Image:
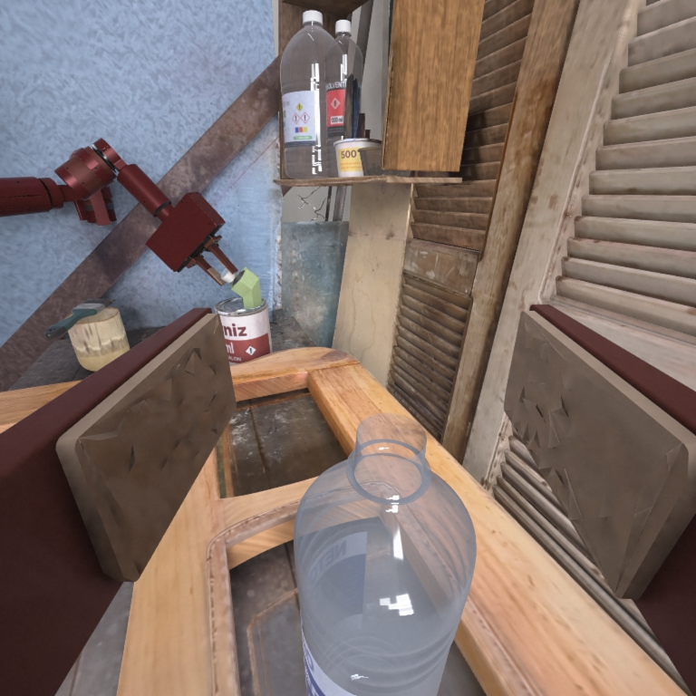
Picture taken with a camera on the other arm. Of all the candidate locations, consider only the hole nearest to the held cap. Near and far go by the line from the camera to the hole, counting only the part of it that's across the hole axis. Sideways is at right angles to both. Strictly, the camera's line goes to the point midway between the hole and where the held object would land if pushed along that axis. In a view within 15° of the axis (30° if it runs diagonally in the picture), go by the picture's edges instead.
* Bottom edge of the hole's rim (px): (233, 284)
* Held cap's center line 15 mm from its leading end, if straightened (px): (225, 272)
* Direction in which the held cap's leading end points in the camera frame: [0.64, 0.42, 0.64]
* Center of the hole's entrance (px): (238, 277)
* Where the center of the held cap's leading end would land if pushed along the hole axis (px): (234, 279)
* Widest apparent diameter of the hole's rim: 16 px
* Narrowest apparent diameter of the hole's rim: 4 px
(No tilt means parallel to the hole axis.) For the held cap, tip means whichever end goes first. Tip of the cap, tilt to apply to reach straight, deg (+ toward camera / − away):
8°
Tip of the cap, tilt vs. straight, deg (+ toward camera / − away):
-8°
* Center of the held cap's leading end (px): (232, 277)
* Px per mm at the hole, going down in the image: 0.5
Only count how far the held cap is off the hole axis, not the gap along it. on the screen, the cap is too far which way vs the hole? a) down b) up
a
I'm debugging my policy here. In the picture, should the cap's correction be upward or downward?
Upward
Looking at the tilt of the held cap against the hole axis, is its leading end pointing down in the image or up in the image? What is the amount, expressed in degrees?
Up, 4 degrees
